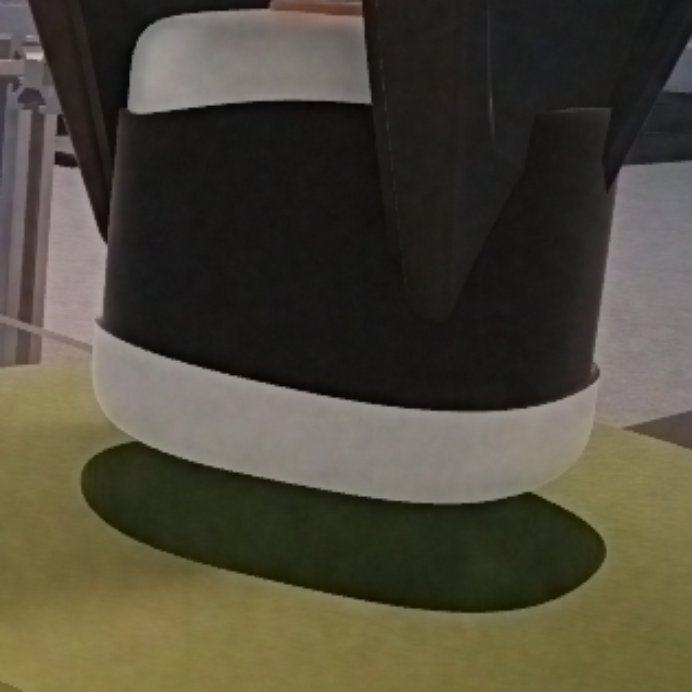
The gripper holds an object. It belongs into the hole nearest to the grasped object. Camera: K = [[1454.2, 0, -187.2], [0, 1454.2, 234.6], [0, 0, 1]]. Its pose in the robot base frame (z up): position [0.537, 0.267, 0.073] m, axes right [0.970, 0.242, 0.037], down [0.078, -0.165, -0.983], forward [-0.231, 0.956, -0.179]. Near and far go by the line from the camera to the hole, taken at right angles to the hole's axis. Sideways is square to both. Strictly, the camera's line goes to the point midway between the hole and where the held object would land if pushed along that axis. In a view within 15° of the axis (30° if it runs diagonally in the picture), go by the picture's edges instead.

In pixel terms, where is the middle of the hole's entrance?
(329, 505)
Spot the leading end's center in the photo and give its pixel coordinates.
(325, 430)
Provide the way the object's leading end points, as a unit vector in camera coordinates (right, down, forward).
[-0.04, 0.98, 0.18]
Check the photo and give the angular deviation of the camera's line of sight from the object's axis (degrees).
74°
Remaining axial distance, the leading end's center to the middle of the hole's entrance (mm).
5 mm
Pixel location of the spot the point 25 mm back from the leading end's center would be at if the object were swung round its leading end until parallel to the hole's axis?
(359, 101)
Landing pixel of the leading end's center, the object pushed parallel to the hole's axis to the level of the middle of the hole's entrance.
(319, 488)
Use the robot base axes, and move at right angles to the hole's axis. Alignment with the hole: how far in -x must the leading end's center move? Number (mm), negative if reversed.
0
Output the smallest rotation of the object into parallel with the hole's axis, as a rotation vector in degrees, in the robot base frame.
[0, 0, 0]
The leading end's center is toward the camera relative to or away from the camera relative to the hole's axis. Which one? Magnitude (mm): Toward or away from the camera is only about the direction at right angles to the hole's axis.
Away, 4 mm
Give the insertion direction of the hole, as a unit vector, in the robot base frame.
[0.00, 0.00, -1.00]
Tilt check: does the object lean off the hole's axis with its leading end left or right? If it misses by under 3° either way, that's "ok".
ok
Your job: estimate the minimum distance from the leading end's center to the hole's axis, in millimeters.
4 mm
